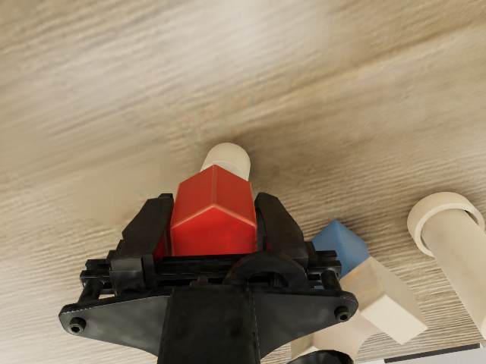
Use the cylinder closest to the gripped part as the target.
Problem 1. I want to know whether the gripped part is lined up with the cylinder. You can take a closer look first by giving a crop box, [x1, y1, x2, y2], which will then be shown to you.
[150, 150, 300, 300]
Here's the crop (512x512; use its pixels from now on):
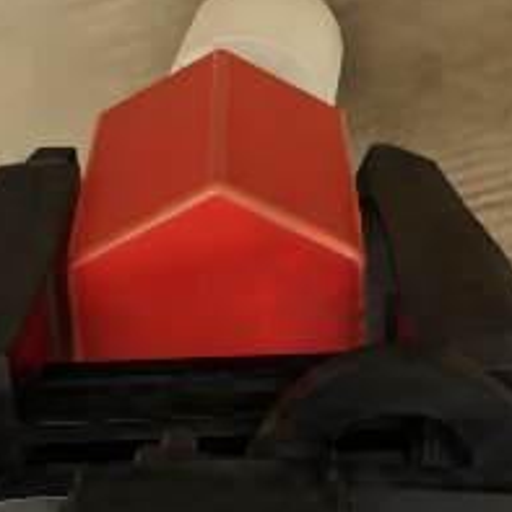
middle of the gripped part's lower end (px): (223, 172)
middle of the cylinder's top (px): (244, 117)
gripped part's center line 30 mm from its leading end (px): (221, 285)
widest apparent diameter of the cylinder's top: 174 px
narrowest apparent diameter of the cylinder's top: 151 px
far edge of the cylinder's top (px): (222, 188)
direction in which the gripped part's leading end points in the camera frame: [-0.06, -0.47, 0.88]
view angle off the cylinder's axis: 28°
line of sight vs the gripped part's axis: 31°
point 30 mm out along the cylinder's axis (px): (216, 210)
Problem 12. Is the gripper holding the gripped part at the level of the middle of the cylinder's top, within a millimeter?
no
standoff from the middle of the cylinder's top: 12.1 mm
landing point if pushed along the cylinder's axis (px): (234, 136)
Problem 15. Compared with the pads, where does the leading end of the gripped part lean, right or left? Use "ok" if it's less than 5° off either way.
ok
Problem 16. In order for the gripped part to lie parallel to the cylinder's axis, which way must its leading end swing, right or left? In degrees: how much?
right, 8°
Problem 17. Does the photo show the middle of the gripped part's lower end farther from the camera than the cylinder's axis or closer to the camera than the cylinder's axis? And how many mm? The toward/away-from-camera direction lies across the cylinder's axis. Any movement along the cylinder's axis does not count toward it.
farther, 4.2 mm
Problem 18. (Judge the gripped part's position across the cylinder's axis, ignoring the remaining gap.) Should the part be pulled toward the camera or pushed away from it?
pulled
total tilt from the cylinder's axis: 8°
